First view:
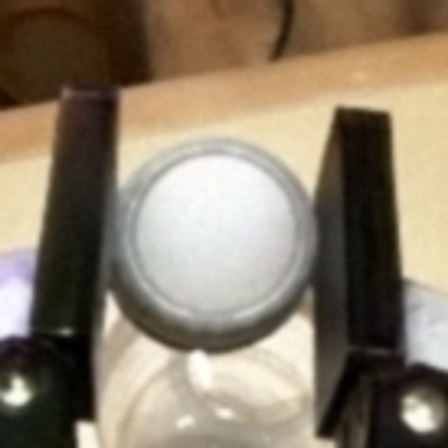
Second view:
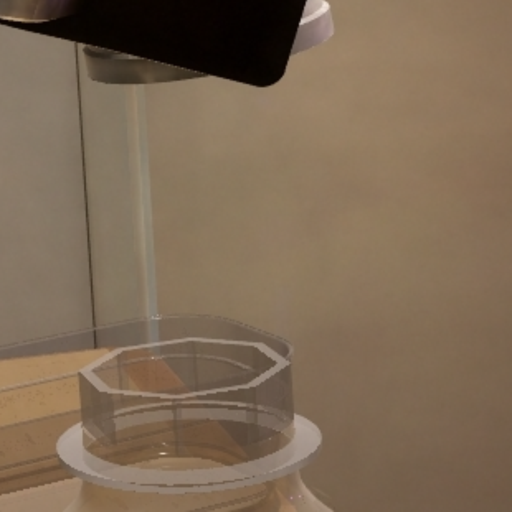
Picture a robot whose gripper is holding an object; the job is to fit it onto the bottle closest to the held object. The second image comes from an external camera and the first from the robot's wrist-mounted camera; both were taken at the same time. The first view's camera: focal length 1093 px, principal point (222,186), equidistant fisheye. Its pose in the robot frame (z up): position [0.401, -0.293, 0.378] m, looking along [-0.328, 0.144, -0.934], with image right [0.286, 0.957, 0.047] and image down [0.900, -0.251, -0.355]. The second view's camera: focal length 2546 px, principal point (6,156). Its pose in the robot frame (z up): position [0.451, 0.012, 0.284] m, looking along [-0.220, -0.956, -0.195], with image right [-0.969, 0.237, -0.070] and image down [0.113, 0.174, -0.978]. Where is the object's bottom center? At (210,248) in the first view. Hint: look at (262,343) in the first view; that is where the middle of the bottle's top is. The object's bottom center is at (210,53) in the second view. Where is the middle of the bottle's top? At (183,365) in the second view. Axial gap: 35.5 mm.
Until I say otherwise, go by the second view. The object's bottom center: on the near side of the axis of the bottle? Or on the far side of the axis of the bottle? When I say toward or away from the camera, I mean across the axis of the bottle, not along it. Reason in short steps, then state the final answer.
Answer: The second view: bottom at (210,53), bottle at (183,365)
The first view: bottom at (210,248), bottle at (262,343)
Let g be the gap along the axis, d the offset away from the second view's camera, and s the offset to the right in the second view
s ≈ 5.3 mm
In the second view it looks 36.9 mm out along the axis: 0.96 g + 0.28 d = 36.9
In the first view it looks -11.3 mm across the axis (right is positive): -0.94 d - 0.34 s = -11.3
Solving: g = 35.5 mm, d = 10.1 mm
=> Far side

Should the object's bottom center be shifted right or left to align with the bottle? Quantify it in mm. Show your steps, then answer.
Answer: Bottom at (210,53), bottle at (183,365)
Gap along the axis ≈ 35.5 mm
Pushed straight on, it lands at (226,340)
Its miss has a component of 44.0 px right
Scale that way ≈ 8.36 px/mm
Offset = 44.0 / 8.36 = 5.3 mm
=> Left, 5.3 mm

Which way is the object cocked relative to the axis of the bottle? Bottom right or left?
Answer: Right

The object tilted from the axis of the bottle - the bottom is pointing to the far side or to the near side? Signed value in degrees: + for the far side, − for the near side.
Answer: 1
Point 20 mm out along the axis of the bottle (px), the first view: (273,314)
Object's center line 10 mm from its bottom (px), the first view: (214,235)
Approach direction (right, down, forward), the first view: [-0.05, 0.36, 0.93]
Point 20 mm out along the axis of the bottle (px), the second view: (173,201)
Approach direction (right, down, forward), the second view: [0.07, 0.98, 0.20]
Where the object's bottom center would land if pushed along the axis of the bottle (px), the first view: (202,311)

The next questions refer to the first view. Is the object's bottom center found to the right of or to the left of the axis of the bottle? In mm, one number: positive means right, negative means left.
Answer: -10.0

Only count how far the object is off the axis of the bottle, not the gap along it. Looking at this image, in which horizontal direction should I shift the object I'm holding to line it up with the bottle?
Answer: To the right.

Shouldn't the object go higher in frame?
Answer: No

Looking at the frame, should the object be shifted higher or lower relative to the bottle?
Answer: Lower

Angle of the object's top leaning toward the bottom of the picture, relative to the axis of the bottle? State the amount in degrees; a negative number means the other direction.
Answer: 8

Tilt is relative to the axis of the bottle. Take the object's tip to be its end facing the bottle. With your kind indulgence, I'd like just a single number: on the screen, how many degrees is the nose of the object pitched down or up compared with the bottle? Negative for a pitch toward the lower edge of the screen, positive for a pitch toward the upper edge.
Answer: +8°
